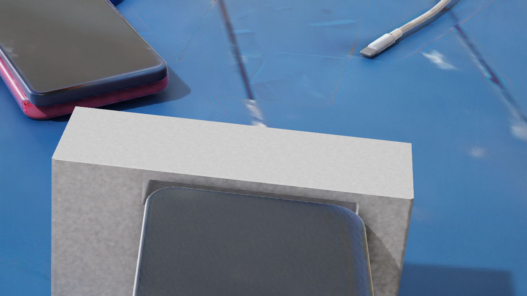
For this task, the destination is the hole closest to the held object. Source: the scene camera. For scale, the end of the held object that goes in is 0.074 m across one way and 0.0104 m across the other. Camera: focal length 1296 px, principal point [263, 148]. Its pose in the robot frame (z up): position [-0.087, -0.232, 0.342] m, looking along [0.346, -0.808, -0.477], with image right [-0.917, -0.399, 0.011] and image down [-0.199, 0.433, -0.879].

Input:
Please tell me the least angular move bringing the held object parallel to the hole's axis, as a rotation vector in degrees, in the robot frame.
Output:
[2, 1, -5]
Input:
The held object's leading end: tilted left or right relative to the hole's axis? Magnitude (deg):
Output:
Left, 5°
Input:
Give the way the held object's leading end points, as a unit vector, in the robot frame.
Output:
[0.40, -0.91, 0.04]
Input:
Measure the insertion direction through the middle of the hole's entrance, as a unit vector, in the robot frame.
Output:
[0.33, -0.95, 0.00]
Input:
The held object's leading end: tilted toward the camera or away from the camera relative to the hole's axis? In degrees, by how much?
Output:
Toward, 1°
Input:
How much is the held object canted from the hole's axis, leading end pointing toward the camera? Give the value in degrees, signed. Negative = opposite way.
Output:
1
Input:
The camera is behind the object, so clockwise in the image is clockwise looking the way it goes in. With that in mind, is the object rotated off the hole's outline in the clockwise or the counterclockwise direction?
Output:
It's rotated off in the clockwise direction.
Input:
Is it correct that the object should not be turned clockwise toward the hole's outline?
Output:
Yes
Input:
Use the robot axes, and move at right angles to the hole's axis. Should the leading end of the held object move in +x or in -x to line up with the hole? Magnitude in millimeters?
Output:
+x, 1.8 mm
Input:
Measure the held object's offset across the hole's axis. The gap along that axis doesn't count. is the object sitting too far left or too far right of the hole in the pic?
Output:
too far right
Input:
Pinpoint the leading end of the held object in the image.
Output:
[254, 206]
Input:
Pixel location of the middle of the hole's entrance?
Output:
[249, 204]
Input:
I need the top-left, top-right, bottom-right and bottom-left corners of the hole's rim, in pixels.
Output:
[142, 178], [359, 202], [355, 230], [141, 206]
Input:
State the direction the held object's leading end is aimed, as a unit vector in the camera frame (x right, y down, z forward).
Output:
[0.00, -0.51, 0.86]
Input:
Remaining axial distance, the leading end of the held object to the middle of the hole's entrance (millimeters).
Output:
2.6 mm
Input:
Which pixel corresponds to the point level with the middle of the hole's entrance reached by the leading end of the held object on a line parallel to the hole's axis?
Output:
[255, 202]
